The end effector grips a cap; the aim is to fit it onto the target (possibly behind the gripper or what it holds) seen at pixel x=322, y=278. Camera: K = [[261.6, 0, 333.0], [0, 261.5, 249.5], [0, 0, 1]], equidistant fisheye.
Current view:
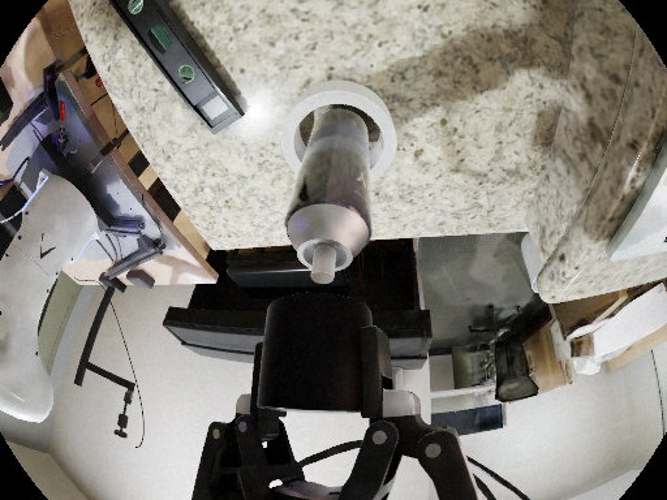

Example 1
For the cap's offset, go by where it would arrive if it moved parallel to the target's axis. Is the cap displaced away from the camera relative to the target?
Yes
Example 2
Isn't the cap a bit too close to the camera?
No
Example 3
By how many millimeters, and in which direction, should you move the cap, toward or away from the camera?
6.4 mm toward the camera
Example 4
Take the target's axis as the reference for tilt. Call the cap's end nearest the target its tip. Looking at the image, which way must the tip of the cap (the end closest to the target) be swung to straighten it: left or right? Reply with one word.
right
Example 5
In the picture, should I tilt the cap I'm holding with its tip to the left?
No
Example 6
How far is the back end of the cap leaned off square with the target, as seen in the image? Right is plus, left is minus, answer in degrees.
4°
